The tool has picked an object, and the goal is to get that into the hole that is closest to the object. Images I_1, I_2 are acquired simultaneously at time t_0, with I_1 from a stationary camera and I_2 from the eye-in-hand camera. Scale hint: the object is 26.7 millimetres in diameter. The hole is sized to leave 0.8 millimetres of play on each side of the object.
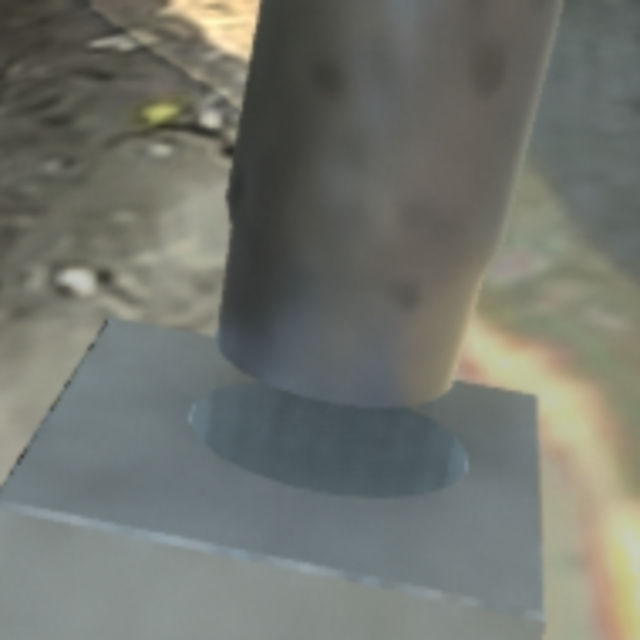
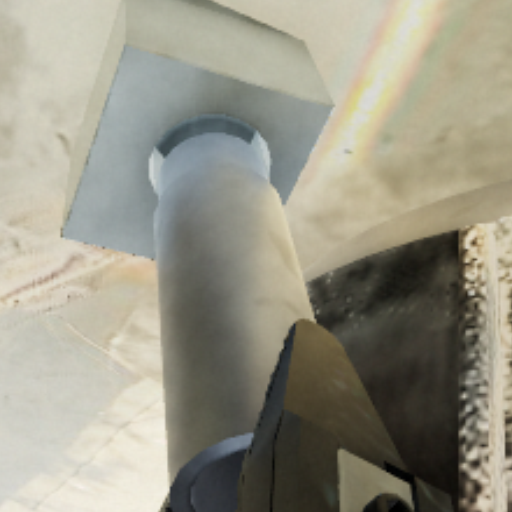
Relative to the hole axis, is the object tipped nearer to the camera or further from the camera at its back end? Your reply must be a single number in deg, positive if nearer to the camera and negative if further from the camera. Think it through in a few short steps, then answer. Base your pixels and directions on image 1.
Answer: Leading end at (333, 357)
30 mm back along its center line: (396, 62)
If it were straight, that would be at (391, 60)
The difference has a component of 1.2 px nearer to the camera
At about 2.07 px/mm, that's 1.2 / 2.07 = 0.6 mm
Its back end leans asin(0.6 / 30) = 1° that way, so its leading end points further from the camera
Final answer: +1

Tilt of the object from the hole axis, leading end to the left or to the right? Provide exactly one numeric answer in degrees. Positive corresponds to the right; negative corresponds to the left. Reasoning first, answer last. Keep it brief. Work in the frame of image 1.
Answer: Leading end at (333, 357)
30 mm back along its center line: (396, 62)
If it were straight, that would be at (391, 60)
The difference has a component of 5.0 px to the right
At about 10.84 px/mm, that's 5.0 / 10.84 = 0.5 mm
Its back end leans asin(0.5 / 30) = 1° that way, so its leading end points to the left
Final answer: -1

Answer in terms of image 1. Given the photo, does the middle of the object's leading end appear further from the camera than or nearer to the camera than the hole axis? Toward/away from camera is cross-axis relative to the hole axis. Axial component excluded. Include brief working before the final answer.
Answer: Image 1: leading end at (333, 357), hole at (327, 435)
Image 2: leading end at (211, 178), hole at (210, 168)
Let g be the gap along the axis, d the offset away from image 1's camera, and s the offset to the right in image 1
s ≈ -0.9 mm
In image 1 it looks 7.9 mm out along the axis: 0.92 g + 0.38 d = 7.9
In image 2 it looks 2.4 mm out along the axis: 0.54 g - 0.75 d + 0.38 s = 2.4
Solving: g = 7.8 mm, d = 1.9 mm
Final answer: further
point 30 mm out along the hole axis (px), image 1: (384, 148)
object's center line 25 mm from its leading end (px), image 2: (224, 250)
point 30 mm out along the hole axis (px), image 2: (222, 247)
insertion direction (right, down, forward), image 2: [-0.07, -0.55, 0.84]
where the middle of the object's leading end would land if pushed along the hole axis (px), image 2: (209, 160)
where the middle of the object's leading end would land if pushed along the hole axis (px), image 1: (320, 427)

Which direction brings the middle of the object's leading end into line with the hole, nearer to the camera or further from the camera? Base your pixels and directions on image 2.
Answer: further

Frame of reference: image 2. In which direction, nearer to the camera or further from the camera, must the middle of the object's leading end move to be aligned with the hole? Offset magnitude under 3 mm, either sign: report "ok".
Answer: ok
